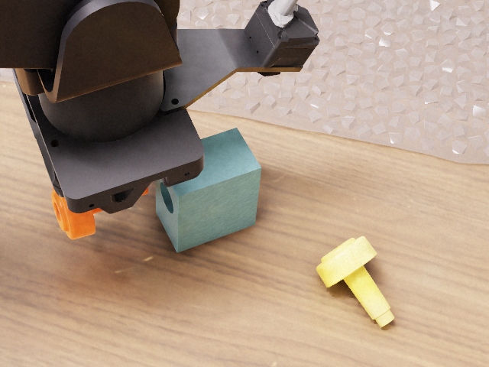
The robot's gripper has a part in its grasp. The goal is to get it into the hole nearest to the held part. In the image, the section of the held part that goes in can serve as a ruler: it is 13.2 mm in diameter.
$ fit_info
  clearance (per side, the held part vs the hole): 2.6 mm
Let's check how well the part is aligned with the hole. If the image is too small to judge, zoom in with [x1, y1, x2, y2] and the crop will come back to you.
[110, 130, 210, 230]
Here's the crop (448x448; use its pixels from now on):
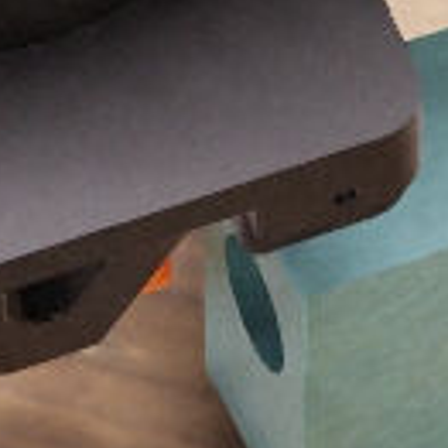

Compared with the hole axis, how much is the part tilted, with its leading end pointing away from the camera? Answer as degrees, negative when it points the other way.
1

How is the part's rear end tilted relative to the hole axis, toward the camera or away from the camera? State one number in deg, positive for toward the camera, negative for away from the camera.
1

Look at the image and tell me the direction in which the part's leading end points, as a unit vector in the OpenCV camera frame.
[0.90, -0.28, 0.32]

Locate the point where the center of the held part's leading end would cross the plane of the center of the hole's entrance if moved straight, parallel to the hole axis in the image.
(228, 223)

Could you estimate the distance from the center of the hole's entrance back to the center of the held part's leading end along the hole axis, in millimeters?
9.2

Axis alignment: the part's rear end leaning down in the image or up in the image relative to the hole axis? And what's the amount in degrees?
2° up

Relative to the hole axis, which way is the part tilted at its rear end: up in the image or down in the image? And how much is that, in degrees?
2° up

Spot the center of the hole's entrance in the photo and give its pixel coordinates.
(254, 303)

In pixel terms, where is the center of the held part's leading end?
(158, 247)
